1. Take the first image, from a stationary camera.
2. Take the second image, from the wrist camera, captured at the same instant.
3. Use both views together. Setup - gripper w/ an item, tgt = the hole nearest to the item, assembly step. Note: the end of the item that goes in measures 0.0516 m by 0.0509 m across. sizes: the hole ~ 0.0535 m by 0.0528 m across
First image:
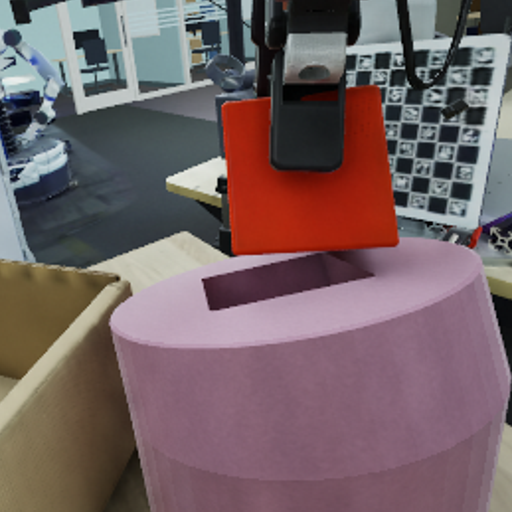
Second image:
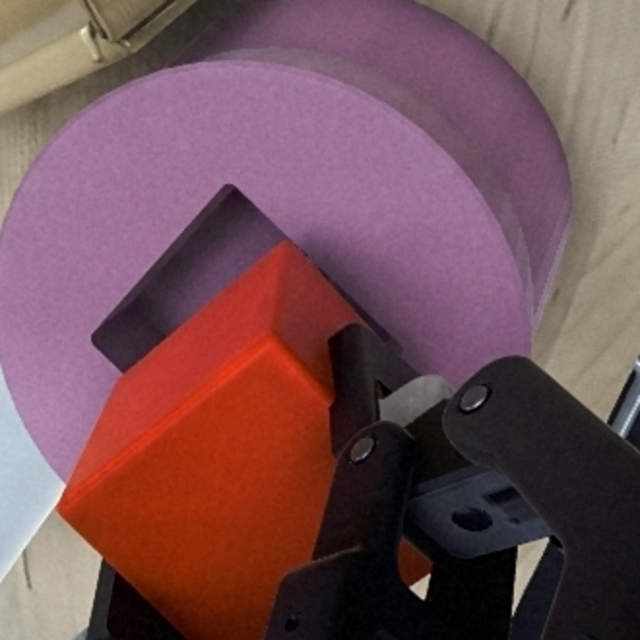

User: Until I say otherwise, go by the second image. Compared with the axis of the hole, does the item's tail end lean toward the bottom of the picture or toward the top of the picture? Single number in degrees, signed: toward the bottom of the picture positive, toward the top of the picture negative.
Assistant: 1
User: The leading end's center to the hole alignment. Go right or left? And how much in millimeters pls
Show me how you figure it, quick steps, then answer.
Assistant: Leading end at (277, 393), hole at (239, 344)
Gap along the axis ≈ 7.6 mm
Pushed straight in, it lands at (285, 380)
Its miss has a component of 47.2 px right
Scale that way ≈ 4.33 px/mm
Offset = 47.2 / 4.33 = 10.9 mm
Answer: 10.9 mm left
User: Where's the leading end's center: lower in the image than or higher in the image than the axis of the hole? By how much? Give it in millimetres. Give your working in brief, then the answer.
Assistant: Leading end at (277, 393), hole at (239, 344)
Gap along the axis ≈ 7.6 mm
Pushed straight in, it lands at (285, 380)
Its miss has a component of 30.4 px toward the bottom of the picture
Scale that way ≈ 4.13 px/mm
Offset = 30.4 / 4.13 = 7.4 mm
Answer: 7.4 mm lower
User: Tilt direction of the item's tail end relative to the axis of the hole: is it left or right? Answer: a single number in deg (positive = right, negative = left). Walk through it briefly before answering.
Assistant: Leading end at (277, 393)
50 mm back along its center line: (259, 519)
If it were straight, that would be at (206, 507)
The difference has a component of 52.4 px right
At about 5.66 px/mm, that's 52.4 / 5.66 = 9.3 mm
Its tail end leans asin(9.3 / 50) = 11° that way, so its leading end points left
Answer: 11
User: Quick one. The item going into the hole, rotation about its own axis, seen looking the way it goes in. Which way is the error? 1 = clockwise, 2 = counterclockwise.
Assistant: 1
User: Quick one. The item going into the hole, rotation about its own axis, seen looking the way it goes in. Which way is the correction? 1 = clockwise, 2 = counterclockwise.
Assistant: 2
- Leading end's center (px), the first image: (303, 249)
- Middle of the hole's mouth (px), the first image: (274, 277)
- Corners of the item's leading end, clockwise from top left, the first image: (235, 250), (358, 243), (401, 247), (233, 256)
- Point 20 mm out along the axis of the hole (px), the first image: (261, 225)
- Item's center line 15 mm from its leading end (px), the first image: (298, 209)
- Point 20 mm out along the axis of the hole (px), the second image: (212, 378)
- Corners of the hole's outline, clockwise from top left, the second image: (228, 180), (407, 349), (249, 494), (87, 339)
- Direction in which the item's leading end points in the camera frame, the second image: [0.11, -0.32, 0.94]
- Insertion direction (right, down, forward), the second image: [0.29, -0.29, 0.91]
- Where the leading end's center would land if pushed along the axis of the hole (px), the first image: (308, 269)
